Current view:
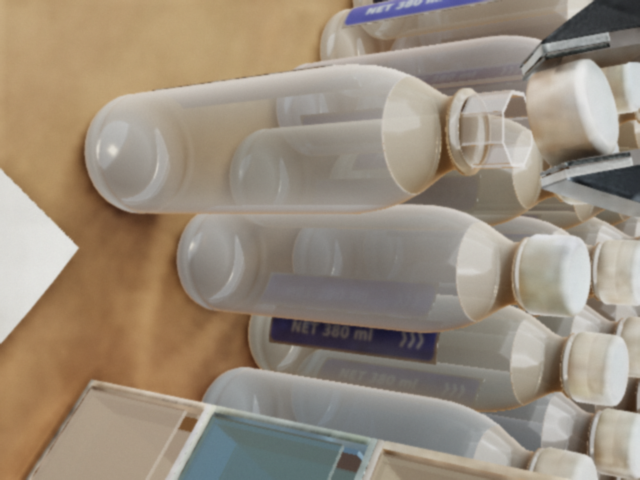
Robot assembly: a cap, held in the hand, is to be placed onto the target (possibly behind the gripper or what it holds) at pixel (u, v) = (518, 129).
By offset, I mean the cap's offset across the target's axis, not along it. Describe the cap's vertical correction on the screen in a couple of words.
Move it down
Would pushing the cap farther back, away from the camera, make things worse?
Yes
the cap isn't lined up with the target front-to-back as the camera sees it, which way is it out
back, away from the camera
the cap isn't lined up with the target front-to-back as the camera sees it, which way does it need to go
forward, toward the camera
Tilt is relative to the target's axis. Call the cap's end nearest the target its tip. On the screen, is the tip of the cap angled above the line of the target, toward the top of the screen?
No
